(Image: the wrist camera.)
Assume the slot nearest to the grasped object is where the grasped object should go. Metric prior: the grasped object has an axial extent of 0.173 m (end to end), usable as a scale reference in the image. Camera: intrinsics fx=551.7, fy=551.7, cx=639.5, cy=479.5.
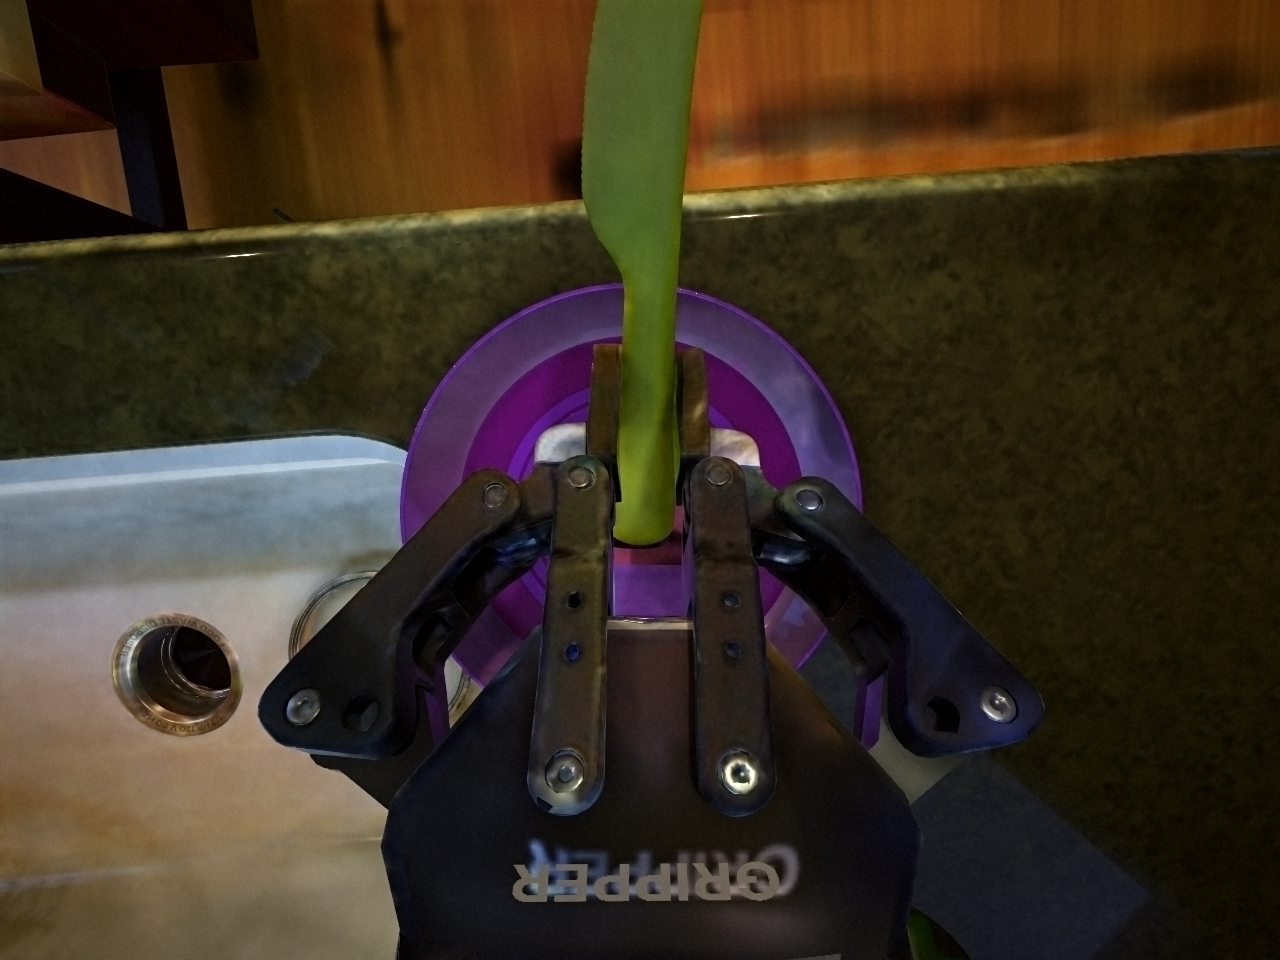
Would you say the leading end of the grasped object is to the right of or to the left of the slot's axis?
right
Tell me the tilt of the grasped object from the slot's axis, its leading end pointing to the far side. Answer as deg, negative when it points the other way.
-1
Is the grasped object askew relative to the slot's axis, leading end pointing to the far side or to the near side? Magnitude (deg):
1° to the near side
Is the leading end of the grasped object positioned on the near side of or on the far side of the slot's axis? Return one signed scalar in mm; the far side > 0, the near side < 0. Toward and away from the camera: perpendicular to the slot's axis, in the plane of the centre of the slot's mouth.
-2.8
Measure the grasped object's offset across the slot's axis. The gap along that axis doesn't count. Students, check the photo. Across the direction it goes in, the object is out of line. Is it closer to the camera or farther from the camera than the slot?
Closer
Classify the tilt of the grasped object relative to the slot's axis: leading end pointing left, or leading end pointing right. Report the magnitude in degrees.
1° left
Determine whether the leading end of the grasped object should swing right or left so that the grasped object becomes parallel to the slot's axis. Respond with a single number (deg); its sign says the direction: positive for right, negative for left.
1
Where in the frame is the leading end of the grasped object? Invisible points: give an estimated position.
[639, 542]
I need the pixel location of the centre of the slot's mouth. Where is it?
[633, 536]
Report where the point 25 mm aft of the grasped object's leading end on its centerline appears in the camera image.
[642, 487]
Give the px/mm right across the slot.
2.8
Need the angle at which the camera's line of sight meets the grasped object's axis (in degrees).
44
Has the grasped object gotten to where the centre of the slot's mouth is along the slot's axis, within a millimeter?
yes
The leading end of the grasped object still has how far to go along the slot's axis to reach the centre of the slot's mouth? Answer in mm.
0.2 mm
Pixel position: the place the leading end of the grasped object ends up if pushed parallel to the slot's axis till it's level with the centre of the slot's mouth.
[639, 542]
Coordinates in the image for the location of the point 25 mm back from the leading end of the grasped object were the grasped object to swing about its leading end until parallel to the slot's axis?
[640, 488]
